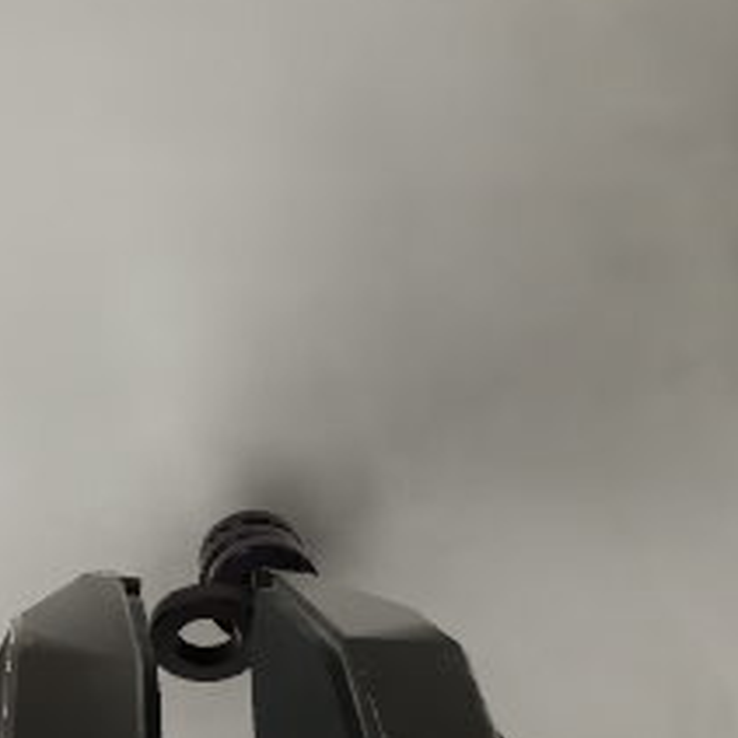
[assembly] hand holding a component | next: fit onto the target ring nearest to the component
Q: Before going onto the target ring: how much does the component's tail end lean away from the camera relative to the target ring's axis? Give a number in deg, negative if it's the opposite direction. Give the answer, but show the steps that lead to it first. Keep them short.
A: Leading end at (206, 624)
10 mm back along its center line: (211, 717)
If it were straight, that would be at (214, 690)
The difference has a component of 28.3 px further from the camera
At about 11.32 px/mm, that's 28.3 / 11.32 = 2.5 mm
Its tail end leans asin(2.5 / 10) = 14° that way, so its leading end points nearer to the camera
Answer: 14

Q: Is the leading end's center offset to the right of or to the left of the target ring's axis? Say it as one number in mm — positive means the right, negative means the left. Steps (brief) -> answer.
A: Leading end at (206, 624), target ring at (265, 597)
Gap along the axis ≈ 3.2 mm
Pushed straight on, it lands at (204, 605)
Its miss has a component of 61.0 px to the left
Scale that way ≈ 12.21 px/mm
Offset = 61.0 / 12.21 = 5.0 mm
Answer: -5.0

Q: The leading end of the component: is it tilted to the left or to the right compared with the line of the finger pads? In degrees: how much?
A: Hard to tell from this view: somewhere between 23° left and 8° right. A closer look or another angle would help.
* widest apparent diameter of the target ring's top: 116 px
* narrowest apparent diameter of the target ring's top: 101 px
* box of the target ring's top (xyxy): [207, 545, 322, 647]
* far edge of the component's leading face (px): (215, 665)
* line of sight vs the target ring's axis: 29°
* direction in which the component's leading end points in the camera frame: [0.03, -0.62, 0.79]
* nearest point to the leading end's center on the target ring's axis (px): (269, 616)
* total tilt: 15°
